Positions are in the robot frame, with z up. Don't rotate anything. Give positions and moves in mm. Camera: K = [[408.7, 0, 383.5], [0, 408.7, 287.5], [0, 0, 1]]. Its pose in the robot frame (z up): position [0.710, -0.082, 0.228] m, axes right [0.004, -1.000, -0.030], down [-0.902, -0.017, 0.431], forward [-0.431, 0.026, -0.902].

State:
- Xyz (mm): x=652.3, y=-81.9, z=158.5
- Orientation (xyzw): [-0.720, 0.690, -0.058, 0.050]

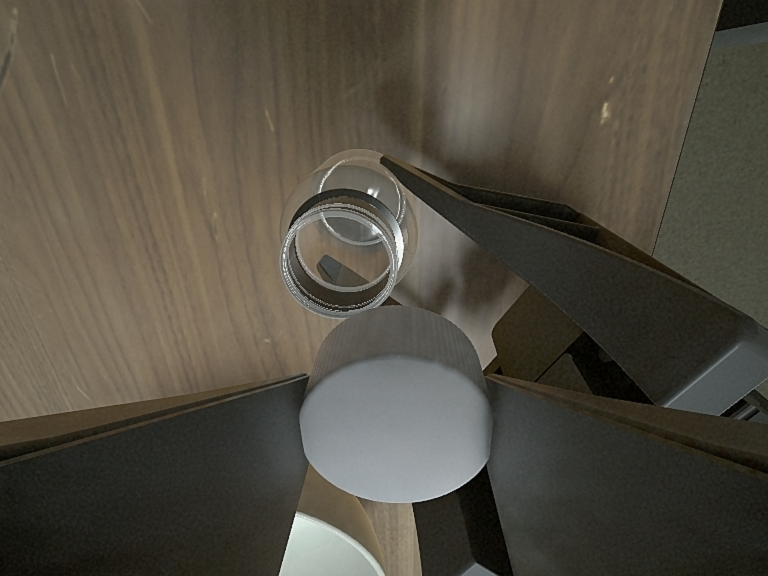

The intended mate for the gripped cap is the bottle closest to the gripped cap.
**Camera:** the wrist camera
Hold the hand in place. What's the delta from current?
x=0.0, y=0.0, z=0.0
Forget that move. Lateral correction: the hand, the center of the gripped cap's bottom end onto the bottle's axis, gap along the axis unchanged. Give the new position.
x=666.4, y=-64.6, z=158.5
